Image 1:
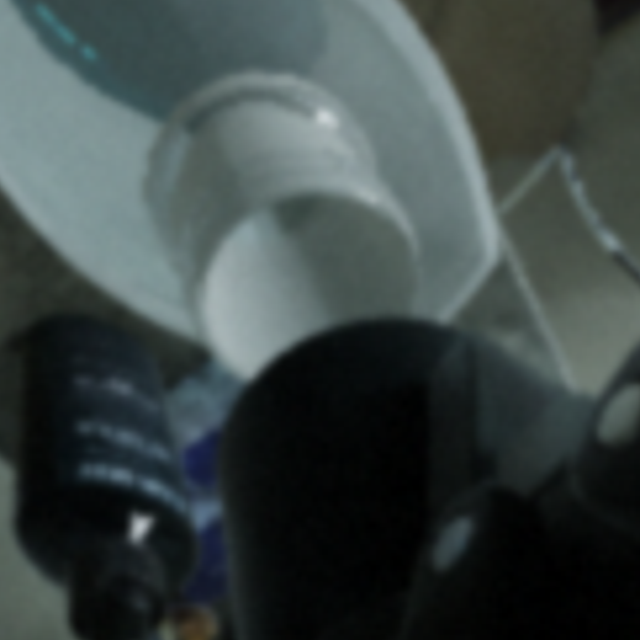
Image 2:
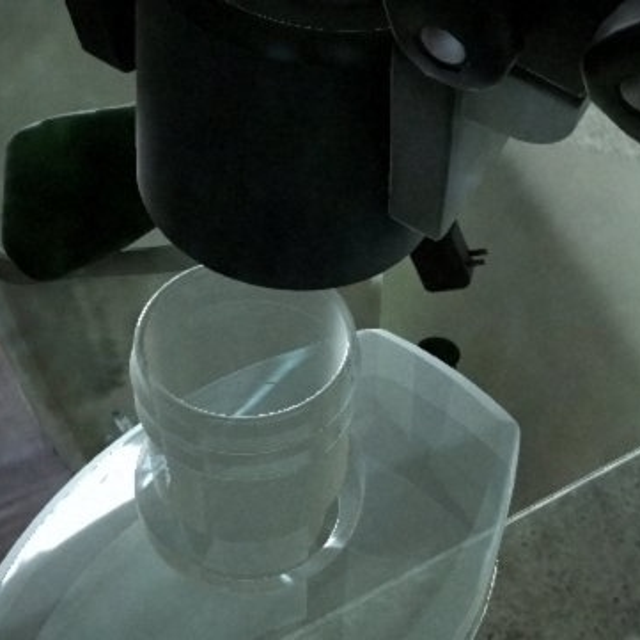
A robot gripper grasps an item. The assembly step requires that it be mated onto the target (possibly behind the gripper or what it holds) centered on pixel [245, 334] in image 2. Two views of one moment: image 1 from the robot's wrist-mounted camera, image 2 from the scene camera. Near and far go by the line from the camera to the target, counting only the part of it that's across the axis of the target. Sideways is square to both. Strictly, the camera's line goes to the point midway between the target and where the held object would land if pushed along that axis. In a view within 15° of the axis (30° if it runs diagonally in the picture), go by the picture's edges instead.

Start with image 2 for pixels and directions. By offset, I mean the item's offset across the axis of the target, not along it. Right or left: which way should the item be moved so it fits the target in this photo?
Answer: left

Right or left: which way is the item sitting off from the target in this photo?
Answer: right

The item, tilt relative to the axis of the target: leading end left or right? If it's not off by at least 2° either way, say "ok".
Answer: left

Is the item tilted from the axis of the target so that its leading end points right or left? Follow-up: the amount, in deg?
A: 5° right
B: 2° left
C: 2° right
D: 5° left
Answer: D

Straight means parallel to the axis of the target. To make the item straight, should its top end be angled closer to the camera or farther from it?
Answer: It should be angled farther from the camera.

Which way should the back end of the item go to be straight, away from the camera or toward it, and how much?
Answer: Away from the camera, 5 degrees.

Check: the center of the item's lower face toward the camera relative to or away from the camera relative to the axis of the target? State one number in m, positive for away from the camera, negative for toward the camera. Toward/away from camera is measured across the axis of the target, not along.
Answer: +0.0015

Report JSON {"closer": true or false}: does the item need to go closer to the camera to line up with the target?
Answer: {"closer": true}
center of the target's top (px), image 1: (310, 296)
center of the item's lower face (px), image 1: (375, 451)
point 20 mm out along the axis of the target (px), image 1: (343, 362)
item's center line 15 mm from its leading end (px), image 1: (397, 532)
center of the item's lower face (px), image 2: (290, 175)
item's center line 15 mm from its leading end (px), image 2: (300, 95)
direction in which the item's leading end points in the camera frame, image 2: [-0.16, 0.60, 0.79]
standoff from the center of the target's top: 0.0313 m
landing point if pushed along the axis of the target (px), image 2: (291, 325)
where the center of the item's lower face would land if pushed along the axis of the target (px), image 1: (321, 337)
